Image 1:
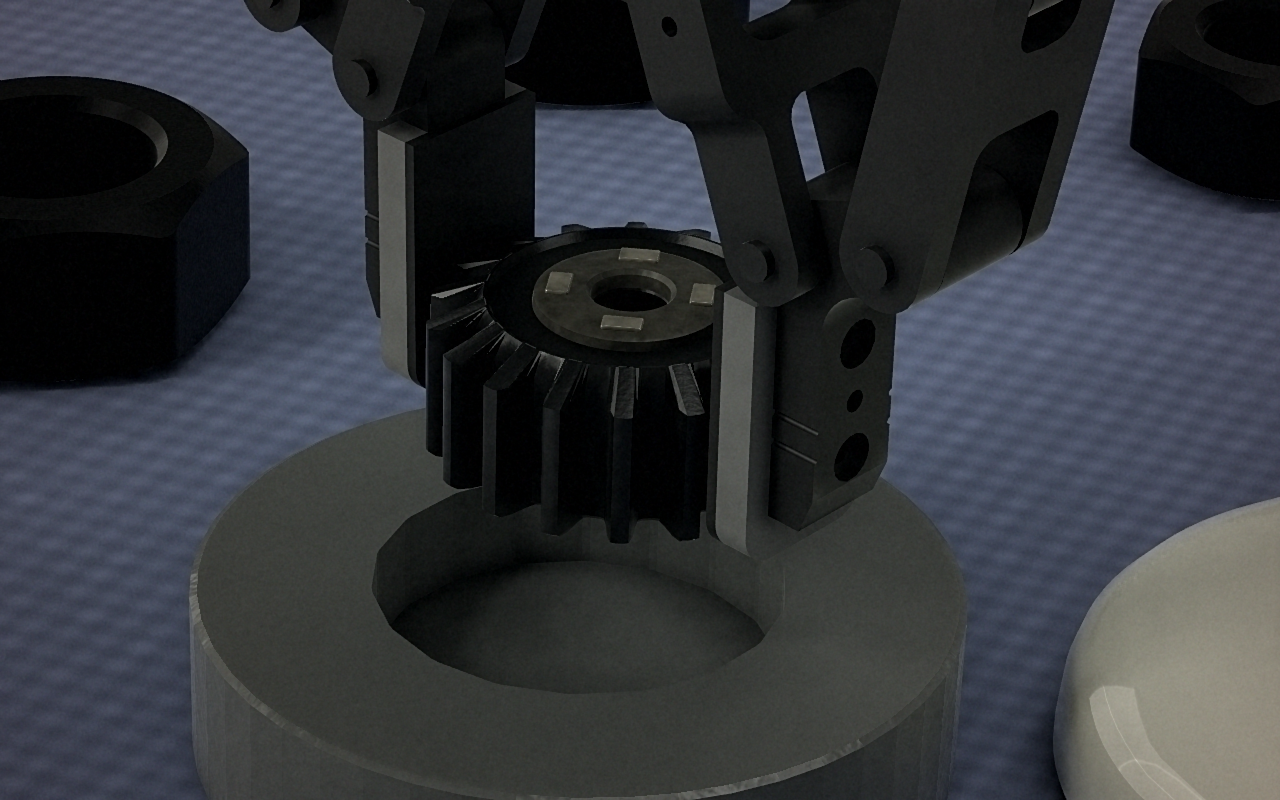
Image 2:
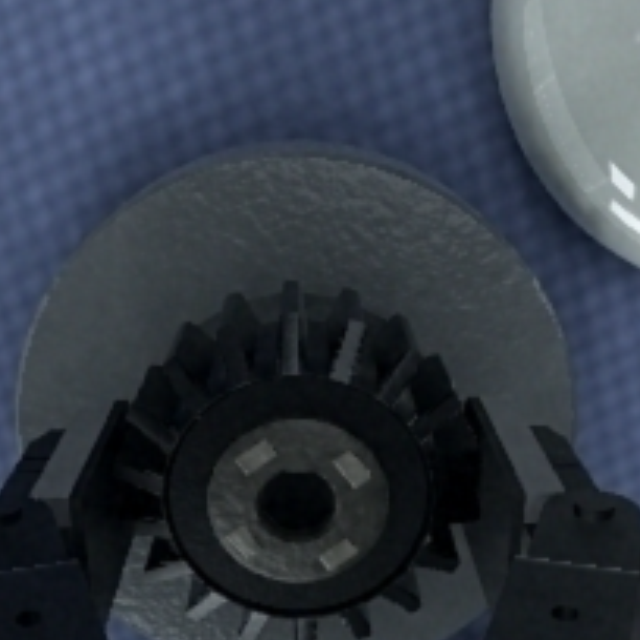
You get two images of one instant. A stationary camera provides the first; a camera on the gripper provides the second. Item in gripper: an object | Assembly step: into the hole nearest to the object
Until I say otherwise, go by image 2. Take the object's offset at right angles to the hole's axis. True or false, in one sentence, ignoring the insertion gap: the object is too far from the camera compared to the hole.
False, it is not too far from the camera.
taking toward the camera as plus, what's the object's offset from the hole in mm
+7.3 mm
